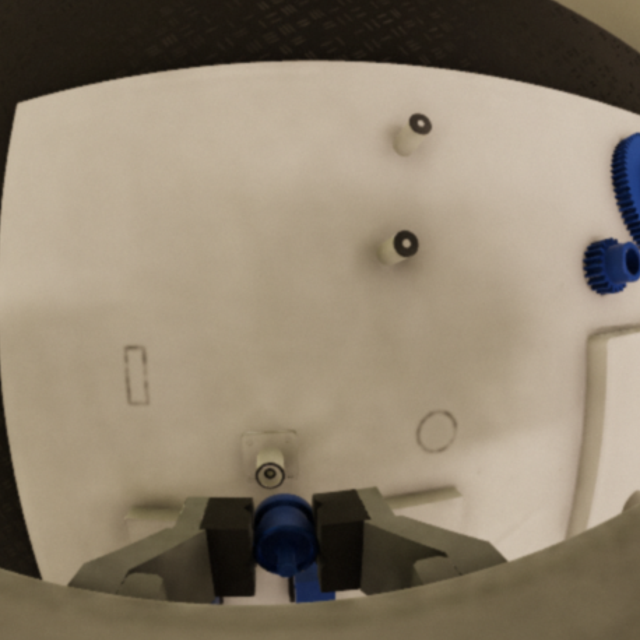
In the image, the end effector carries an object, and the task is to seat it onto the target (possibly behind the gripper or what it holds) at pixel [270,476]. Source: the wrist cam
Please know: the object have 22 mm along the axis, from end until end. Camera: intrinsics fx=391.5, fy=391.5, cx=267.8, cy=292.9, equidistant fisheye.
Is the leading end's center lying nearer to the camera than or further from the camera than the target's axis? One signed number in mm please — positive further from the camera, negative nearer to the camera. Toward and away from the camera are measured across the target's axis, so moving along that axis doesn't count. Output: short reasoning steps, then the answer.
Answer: Leading end at (283, 518), target at (270, 476)
Gap along the axis ≈ 20.2 mm
Pushed straight on, it lands at (281, 485)
Its miss has a component of 9.6 px further from the camera
Scale that way ≈ 3.09 px/mm
Offset = 9.6 / 3.09 = 3.1 mm
Answer: 3.1
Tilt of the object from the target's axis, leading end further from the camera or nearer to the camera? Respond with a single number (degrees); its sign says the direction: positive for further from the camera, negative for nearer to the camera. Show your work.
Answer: If it were straight, the object would be seen about 29° from end-on
It's seen about 29° from end-on
Its rear end leans 29 - 29 = 0°
Answer: 0
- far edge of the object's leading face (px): (284, 543)
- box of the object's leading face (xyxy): [253, 492, 314, 543]
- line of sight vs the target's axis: 23 degrees
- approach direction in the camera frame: [0.01, 0.07, 1.00]
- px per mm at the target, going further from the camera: 3.1
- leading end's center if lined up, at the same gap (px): (269, 508)
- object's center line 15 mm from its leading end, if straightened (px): (285, 552)
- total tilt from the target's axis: 0 degrees
